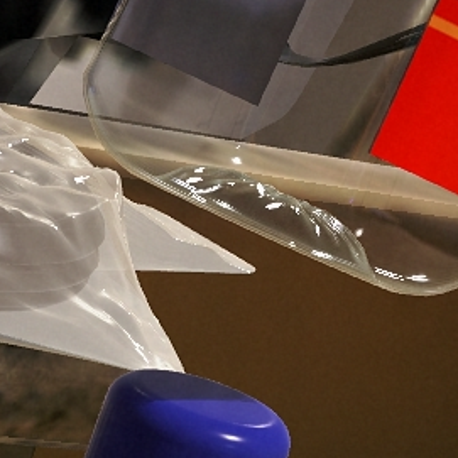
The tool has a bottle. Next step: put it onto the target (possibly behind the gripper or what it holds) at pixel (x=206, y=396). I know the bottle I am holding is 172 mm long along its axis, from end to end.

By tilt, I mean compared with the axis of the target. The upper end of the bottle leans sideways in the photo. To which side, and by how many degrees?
Right, 6.5°

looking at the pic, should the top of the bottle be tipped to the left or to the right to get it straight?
left

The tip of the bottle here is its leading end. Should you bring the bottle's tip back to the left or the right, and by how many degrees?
The right, 6.5°

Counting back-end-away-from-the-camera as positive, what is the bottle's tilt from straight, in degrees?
11.0 degrees

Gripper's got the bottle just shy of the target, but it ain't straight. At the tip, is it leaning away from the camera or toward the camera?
Toward

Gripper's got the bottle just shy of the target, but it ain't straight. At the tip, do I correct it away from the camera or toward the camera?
Away
